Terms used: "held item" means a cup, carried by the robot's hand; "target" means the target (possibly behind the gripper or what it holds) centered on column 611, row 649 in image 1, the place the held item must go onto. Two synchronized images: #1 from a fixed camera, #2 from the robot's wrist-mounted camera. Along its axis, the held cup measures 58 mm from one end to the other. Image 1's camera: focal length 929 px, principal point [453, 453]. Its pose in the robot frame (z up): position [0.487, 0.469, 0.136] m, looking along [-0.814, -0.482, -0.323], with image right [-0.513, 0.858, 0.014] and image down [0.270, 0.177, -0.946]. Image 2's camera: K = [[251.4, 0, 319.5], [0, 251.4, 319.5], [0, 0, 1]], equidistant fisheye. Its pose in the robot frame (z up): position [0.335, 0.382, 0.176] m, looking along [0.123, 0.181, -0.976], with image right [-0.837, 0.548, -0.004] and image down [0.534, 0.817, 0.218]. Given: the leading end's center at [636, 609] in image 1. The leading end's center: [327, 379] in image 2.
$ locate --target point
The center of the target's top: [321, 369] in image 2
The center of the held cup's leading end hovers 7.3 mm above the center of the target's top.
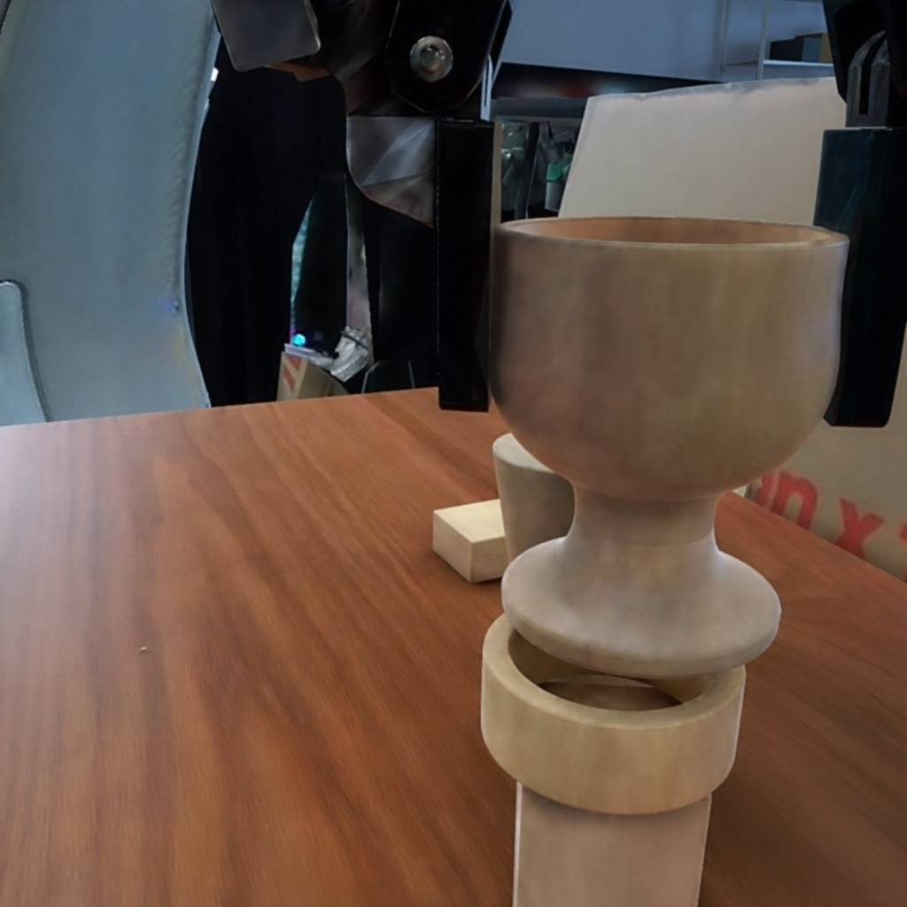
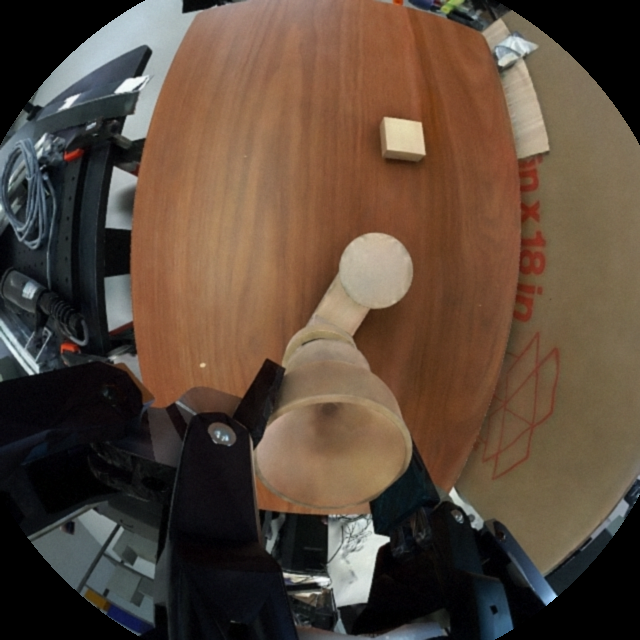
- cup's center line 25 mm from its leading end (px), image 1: [647, 456]
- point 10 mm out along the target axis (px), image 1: [616, 592]
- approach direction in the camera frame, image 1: [-0.01, 0.95, 0.32]
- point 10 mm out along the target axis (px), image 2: [321, 378]
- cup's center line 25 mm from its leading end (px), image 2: [328, 406]
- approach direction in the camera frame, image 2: [0.00, -0.22, 0.98]
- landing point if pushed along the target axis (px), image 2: [326, 372]
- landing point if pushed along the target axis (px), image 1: [632, 651]
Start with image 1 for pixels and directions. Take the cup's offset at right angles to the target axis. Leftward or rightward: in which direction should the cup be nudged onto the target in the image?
Leftward
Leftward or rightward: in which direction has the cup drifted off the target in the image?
Rightward
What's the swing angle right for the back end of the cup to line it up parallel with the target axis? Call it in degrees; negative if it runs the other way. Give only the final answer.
1
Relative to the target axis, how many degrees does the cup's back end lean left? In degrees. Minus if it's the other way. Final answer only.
1
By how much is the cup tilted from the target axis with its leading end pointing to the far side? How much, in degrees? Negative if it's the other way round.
0
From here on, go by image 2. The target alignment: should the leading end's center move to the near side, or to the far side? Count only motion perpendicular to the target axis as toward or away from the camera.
near side
